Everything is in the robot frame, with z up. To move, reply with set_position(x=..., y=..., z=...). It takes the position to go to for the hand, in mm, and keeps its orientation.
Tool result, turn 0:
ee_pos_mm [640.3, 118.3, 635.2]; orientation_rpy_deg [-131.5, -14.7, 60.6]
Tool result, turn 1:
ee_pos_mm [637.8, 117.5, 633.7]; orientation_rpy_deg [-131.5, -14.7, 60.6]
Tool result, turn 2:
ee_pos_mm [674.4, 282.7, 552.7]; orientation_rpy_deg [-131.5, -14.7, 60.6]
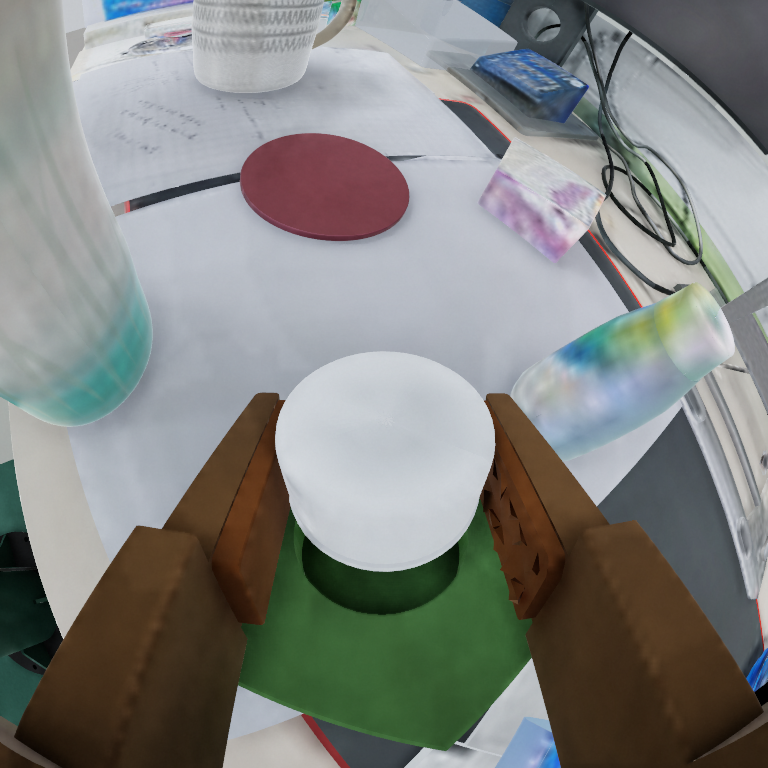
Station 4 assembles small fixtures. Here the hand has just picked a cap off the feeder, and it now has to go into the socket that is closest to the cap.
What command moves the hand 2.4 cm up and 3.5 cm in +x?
set_position(x=709.4, y=282.7, z=576.7)

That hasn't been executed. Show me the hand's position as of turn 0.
[640.3, 118.3, 635.2]

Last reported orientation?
[-131.5, -14.7, 60.6]
